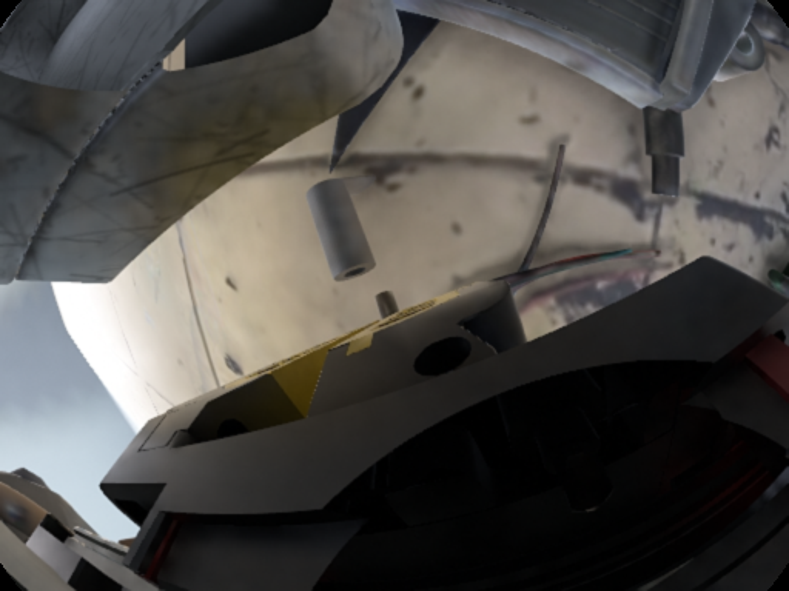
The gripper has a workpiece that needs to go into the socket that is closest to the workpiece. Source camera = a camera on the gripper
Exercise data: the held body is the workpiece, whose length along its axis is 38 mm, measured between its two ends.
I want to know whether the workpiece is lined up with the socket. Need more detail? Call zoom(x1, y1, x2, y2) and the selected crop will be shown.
zoom(290, 190, 450, 350)
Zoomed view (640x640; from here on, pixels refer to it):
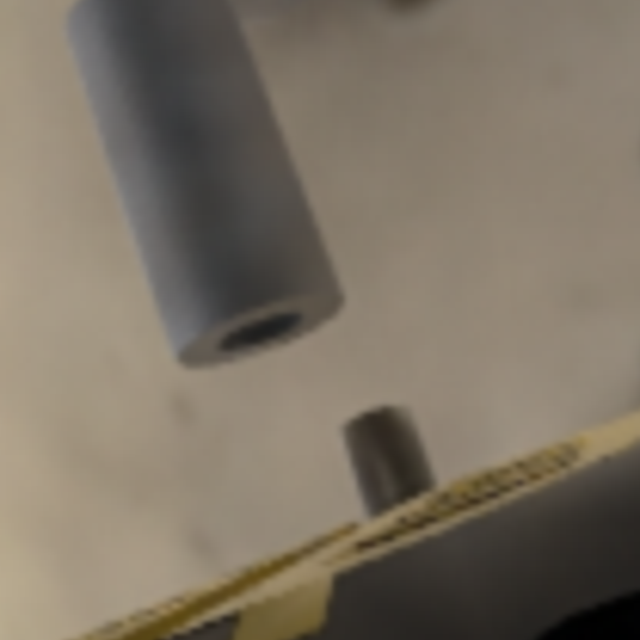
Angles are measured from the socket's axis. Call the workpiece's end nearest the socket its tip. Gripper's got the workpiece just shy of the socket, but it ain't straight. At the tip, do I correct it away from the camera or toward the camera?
Toward
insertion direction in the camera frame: [-0.36, -0.92, 0.14]
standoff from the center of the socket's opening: 10.9 mm
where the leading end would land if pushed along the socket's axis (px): [331, 305]
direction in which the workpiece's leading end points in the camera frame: [-0.31, -0.90, 0.30]
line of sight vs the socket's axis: 76°
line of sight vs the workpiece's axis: 72°
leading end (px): [375, 421]
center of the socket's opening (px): [260, 331]
